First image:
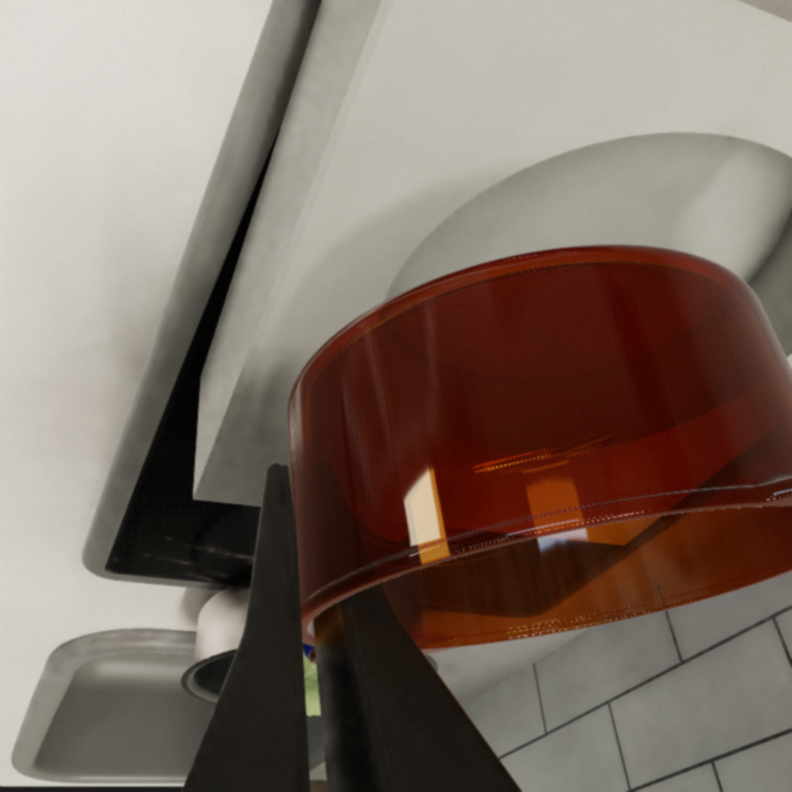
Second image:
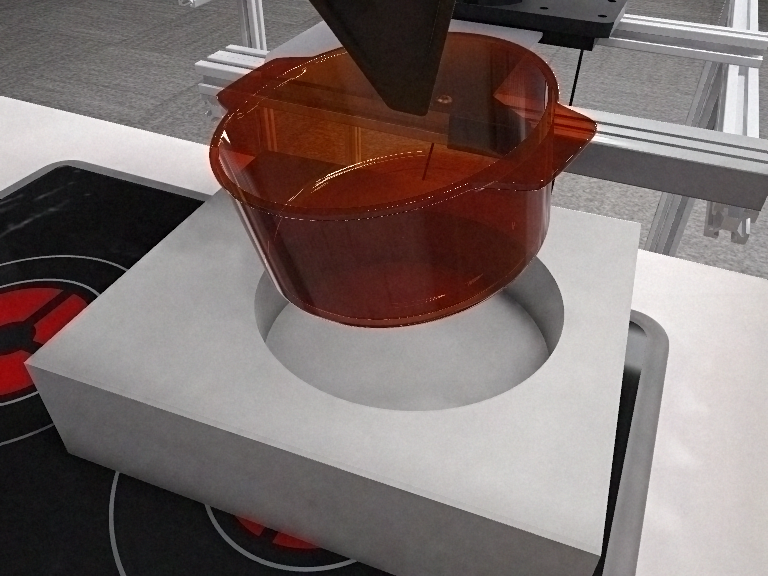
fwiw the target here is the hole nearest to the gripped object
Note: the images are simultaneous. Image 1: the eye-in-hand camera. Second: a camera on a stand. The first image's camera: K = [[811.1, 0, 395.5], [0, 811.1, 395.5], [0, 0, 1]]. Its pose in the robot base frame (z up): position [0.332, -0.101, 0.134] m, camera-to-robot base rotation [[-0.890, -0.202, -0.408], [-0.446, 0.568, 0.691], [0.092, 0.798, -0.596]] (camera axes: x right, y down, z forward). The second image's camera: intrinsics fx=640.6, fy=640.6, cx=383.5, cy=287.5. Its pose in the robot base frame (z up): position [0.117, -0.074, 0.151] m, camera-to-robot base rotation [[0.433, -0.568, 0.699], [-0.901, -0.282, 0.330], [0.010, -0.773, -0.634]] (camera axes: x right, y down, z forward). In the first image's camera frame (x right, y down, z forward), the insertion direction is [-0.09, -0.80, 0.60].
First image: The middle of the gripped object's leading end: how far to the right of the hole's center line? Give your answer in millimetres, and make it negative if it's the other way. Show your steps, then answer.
Leading end at (516, 374), hole at (603, 328)
Gap along the axis ≈ 8.5 mm
Pushed straight in, it lands at (508, 338)
Its miss has a component of 94.5 px to the left
Scale that way ≈ 5.64 px/mm
Offset = 94.5 / 5.64 = 16.8 mm
Answer: -16.8

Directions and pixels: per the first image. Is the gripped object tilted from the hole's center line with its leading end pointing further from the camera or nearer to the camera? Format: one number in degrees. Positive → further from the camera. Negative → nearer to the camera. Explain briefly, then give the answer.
If it were straight, the gripped object would be seen about 53° from end-on
It's seen about 65° from end-on
Its rear end leans 65 - 53 = 12° further from the camera, so its leading end points nearer to the camera
Answer: -12
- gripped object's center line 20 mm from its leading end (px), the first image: (542, 482)
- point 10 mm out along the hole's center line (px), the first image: (617, 371)
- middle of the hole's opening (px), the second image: (408, 291)
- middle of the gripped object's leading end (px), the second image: (404, 229)
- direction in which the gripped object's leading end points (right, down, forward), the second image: [0.19, 0.72, 0.67]
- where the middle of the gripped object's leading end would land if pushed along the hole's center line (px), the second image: (403, 253)

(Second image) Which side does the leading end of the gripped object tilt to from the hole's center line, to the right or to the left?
right

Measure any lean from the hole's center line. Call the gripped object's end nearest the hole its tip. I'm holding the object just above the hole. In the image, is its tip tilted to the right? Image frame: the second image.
Yes
